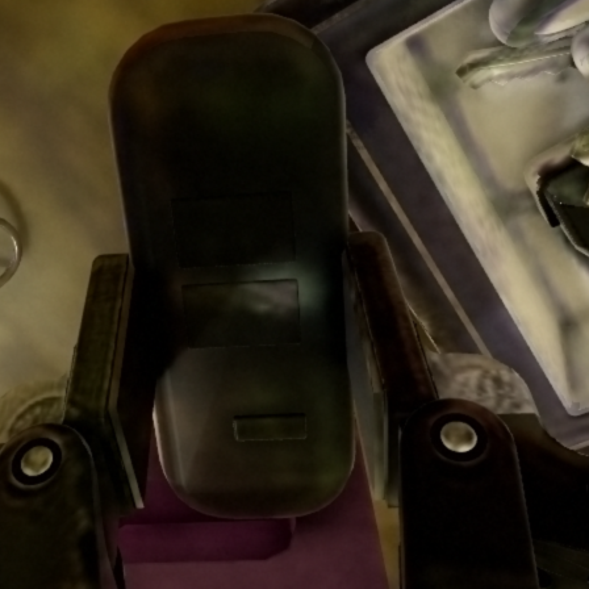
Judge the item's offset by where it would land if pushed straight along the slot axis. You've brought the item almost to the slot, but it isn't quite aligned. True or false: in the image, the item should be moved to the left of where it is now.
True
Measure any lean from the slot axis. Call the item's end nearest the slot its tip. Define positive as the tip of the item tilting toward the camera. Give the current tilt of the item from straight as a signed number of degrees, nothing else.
6
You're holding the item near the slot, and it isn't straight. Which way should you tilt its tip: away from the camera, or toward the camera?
away
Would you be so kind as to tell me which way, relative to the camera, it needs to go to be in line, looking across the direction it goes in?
Away from the camera
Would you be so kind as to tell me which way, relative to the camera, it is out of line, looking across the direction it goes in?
Toward the camera
